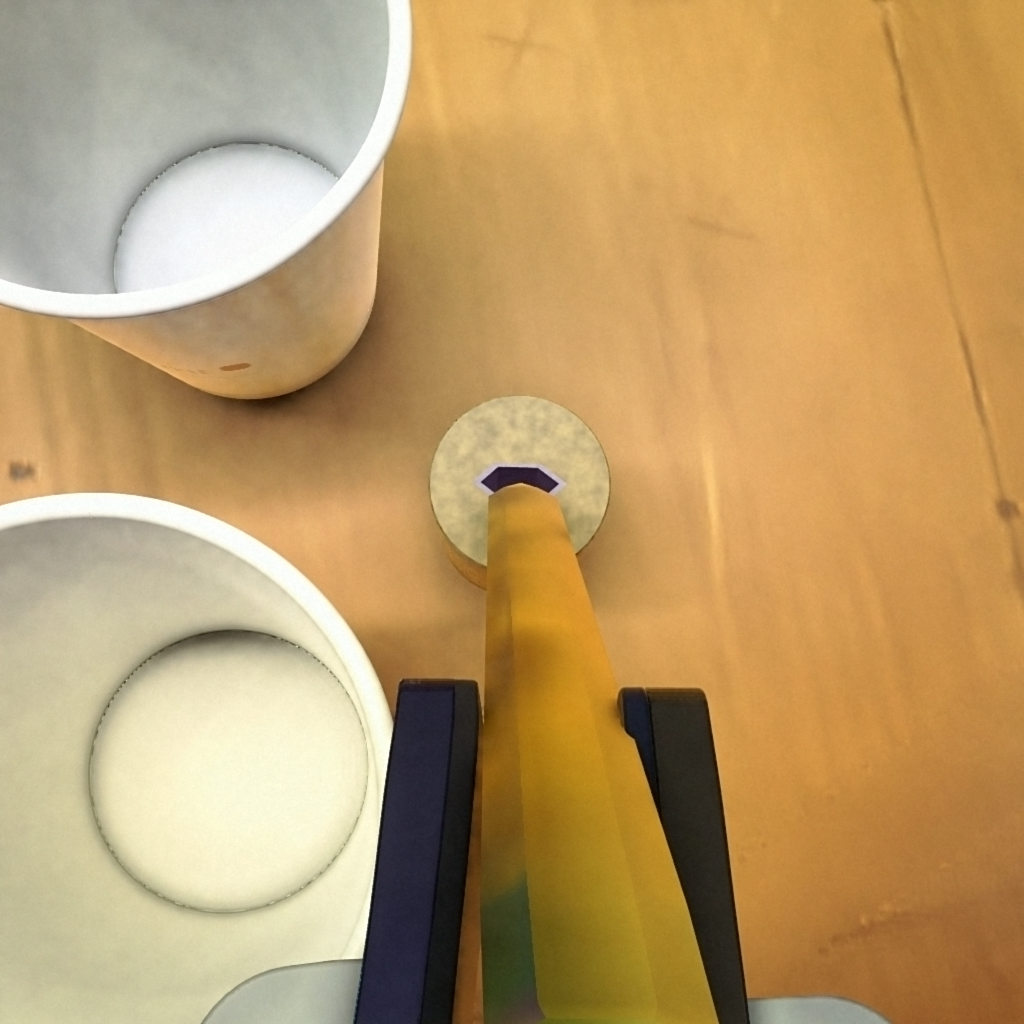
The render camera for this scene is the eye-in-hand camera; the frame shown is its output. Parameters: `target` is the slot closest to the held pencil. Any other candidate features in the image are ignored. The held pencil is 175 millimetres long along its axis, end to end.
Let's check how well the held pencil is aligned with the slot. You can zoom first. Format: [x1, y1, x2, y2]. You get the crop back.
[390, 320, 620, 550]
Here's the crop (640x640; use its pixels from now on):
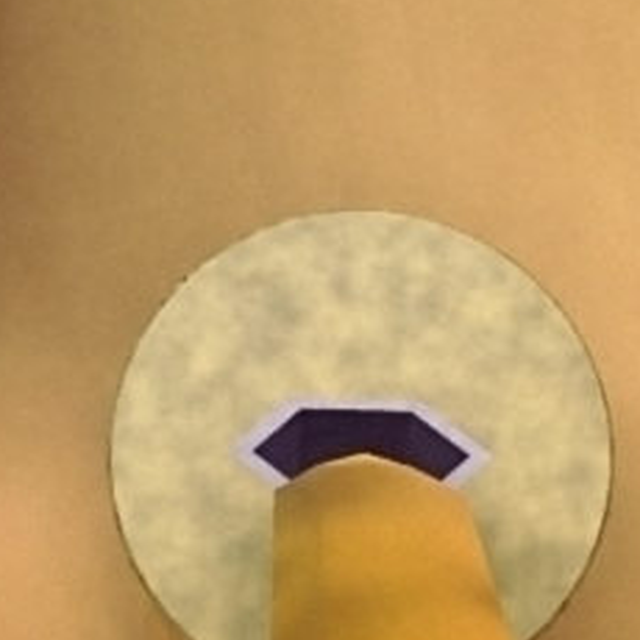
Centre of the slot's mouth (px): (361, 454)
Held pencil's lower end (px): (364, 456)
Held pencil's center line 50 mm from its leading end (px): (385, 598)
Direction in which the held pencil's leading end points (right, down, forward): [-0.02, -0.18, 0.98]
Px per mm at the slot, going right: 14.5
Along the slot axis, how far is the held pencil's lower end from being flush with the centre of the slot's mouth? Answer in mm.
Can't tell exactly when looking along the axis: about 0 to 14 mm. A look from the side would help.
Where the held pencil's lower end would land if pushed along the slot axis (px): (364, 457)
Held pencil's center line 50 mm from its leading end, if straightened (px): (391, 298)
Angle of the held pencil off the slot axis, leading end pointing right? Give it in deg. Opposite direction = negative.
0
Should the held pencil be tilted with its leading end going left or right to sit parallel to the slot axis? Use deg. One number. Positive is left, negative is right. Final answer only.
0
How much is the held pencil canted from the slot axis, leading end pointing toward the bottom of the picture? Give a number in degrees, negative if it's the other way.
-19
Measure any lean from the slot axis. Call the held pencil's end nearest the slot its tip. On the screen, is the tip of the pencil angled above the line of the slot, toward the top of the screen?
Yes
